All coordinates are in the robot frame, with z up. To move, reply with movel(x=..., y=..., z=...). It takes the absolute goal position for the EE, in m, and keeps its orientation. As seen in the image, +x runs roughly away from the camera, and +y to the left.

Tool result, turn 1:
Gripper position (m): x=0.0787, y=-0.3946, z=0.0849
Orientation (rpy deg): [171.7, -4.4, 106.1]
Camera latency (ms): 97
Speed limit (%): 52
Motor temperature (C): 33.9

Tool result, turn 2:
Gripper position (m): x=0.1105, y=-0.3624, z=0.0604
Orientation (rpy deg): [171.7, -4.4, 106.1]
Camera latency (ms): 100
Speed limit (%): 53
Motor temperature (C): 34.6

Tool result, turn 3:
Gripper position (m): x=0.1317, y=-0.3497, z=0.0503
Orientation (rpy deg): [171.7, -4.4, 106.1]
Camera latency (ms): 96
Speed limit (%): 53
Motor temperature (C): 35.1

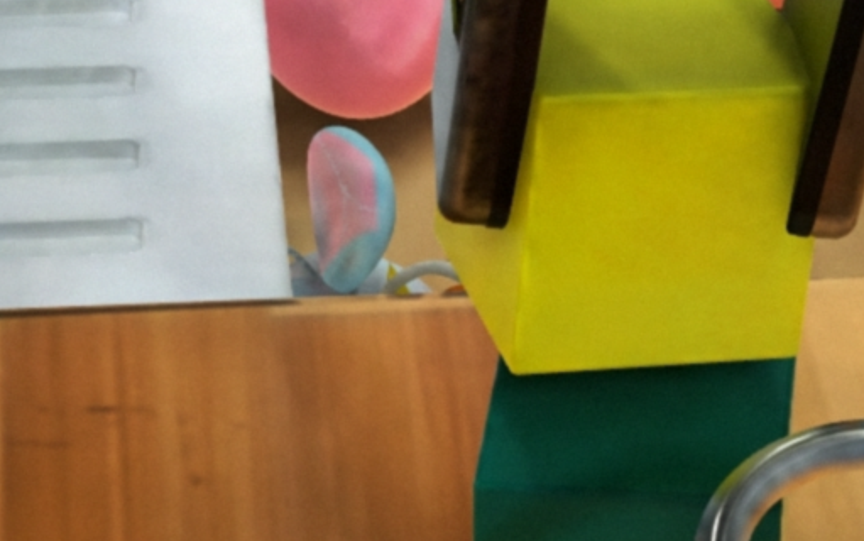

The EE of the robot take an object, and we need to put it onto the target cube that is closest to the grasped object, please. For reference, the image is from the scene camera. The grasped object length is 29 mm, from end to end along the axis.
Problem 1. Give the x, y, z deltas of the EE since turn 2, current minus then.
x=0.0212, y=0.0127, z=-0.0101
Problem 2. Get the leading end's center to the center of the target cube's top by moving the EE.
movel(x=0.1242, y=-0.3540, z=0.0427)
